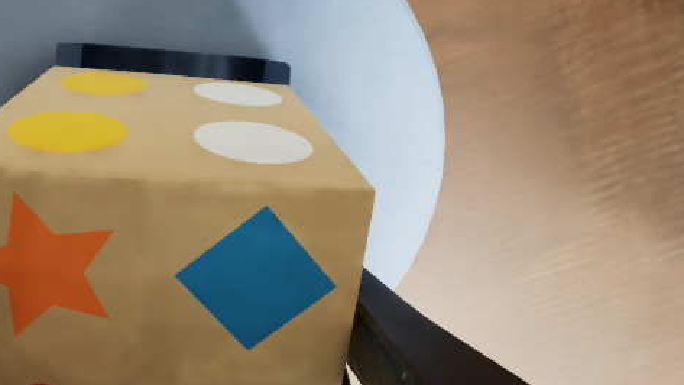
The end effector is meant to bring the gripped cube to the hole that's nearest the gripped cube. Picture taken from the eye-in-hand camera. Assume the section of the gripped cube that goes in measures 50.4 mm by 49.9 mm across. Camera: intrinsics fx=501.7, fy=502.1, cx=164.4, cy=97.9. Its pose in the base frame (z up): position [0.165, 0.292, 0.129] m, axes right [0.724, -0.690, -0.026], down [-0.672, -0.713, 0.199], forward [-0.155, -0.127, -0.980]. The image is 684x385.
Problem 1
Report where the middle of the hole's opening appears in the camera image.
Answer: [163, 165]
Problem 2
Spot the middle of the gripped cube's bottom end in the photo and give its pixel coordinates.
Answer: [160, 182]
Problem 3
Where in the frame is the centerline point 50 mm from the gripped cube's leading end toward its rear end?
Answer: [146, 362]
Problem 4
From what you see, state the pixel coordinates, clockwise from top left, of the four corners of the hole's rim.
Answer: [55, 37], [294, 61], [260, 280], [43, 258]
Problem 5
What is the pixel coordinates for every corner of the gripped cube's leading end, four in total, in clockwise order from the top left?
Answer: [52, 63], [288, 83], [256, 288], [48, 269]
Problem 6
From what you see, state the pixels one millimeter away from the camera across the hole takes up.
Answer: 4.3
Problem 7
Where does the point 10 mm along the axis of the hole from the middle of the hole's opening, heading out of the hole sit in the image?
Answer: [161, 181]
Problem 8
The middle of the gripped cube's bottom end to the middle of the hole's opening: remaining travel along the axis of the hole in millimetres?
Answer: 2.3 mm
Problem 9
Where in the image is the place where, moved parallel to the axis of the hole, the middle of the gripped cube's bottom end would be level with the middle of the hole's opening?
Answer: [160, 178]
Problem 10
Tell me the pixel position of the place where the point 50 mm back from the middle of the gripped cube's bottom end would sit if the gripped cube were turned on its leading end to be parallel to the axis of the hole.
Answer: [146, 334]
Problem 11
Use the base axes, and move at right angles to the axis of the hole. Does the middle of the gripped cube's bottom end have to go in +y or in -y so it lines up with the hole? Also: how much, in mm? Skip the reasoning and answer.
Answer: +y, 2.0 mm
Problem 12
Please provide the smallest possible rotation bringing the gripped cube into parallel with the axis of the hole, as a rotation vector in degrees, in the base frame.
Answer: [-3, 3, 0]
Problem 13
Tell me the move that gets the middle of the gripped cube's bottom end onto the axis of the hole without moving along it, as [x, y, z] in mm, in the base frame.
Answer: [2.6, 2.0, 0.0]
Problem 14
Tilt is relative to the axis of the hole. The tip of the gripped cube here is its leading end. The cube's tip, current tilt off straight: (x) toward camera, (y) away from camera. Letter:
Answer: x
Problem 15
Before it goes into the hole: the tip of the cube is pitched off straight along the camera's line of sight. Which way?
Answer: Toward the lens
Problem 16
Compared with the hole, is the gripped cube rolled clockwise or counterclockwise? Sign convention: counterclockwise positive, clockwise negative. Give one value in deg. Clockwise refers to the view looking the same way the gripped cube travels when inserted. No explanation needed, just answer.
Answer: 1
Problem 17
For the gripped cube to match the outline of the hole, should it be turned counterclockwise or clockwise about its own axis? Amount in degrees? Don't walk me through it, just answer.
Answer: Clockwise, 1 degree
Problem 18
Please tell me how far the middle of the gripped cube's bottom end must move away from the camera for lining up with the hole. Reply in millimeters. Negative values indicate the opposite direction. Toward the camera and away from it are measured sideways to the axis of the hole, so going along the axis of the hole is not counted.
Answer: -3.3
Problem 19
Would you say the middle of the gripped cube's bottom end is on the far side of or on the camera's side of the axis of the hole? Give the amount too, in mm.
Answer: Far side, 3.3 mm
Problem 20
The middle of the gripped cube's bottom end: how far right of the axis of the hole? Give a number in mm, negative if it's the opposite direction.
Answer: -0.2
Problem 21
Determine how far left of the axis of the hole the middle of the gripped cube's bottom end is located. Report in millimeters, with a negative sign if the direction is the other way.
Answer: 0.2
